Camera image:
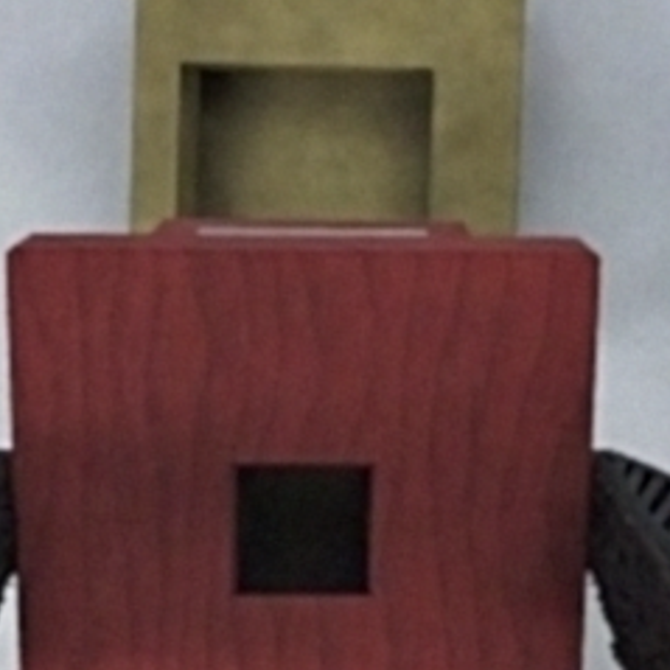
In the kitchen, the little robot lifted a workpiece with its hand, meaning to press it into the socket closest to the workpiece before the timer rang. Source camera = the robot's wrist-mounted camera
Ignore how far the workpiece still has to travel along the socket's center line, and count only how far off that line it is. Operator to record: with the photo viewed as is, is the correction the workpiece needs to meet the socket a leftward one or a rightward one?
Leftward
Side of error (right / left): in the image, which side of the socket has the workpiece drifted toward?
Right
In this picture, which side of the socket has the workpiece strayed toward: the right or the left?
It has strayed toward the right.
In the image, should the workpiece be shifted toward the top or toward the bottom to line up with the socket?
Toward the top
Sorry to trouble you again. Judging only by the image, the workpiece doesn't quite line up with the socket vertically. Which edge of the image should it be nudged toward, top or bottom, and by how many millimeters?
Top, 30.2 mm
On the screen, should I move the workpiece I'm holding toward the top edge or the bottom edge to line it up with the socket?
top
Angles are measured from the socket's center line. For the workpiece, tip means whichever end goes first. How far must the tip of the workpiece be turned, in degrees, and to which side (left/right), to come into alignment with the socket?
7.5 degrees, right
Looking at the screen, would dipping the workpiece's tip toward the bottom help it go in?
Yes
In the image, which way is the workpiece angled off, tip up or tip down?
Tip up
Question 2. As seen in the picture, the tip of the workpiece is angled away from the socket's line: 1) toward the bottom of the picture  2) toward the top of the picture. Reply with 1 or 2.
2
